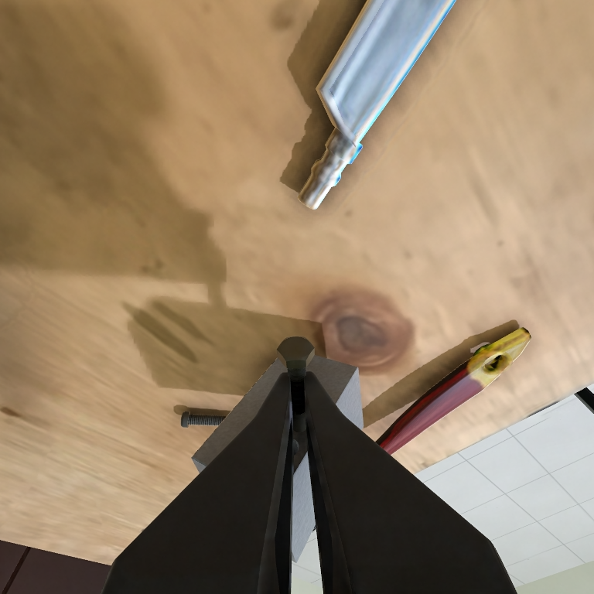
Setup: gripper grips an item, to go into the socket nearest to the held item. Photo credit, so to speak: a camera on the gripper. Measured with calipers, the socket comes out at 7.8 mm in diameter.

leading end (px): (299, 426)
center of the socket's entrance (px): (288, 447)
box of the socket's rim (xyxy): [277, 438, 298, 458]
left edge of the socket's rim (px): (277, 451)
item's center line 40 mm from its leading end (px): (295, 349)
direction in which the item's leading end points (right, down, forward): [0.03, 0.80, 0.60]
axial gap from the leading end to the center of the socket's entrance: 2.6 mm
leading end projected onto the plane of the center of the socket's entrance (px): (300, 430)
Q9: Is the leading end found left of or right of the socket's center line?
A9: right
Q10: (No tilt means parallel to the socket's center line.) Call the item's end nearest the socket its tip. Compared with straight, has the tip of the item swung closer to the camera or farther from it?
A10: farther
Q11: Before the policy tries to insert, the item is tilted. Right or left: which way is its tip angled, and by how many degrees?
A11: Left, 6 degrees
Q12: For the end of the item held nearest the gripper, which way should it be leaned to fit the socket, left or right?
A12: left
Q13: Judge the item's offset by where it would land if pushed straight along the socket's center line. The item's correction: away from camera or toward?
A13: Toward the camera.
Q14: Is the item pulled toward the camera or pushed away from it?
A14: pushed
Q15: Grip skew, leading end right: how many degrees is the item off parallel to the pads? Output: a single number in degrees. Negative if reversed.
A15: 0
